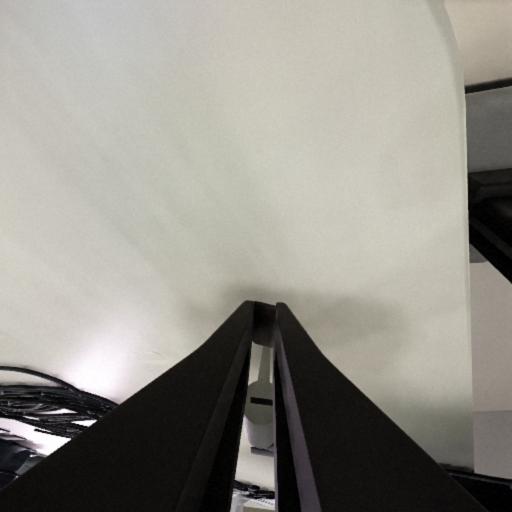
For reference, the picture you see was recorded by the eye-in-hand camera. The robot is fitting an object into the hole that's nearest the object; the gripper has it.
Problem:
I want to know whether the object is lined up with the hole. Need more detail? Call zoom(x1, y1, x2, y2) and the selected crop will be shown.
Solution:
zoom(180, 260, 360, 440)
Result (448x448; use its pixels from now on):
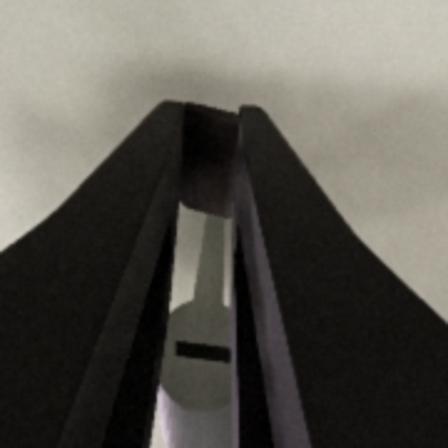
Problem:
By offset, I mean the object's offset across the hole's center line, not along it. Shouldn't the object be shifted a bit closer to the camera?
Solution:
Yes
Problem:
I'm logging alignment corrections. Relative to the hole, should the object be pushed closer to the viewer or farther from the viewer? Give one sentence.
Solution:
It should be pushed closer to the viewer.
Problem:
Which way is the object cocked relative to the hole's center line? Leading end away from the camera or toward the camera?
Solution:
Toward
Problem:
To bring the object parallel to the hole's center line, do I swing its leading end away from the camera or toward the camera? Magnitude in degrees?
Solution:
Away, 7.4 degrees
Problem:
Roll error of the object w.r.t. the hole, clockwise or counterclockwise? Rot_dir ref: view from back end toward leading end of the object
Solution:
Clockwise
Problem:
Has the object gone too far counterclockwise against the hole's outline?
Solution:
No
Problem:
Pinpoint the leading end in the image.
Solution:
[207, 210]
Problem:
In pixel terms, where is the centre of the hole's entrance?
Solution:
[203, 351]
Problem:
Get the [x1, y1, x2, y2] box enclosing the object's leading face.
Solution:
[179, 198, 235, 221]
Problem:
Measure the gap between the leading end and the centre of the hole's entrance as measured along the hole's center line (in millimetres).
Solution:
28.3 mm
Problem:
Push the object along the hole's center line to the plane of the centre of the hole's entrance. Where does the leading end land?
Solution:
[205, 294]
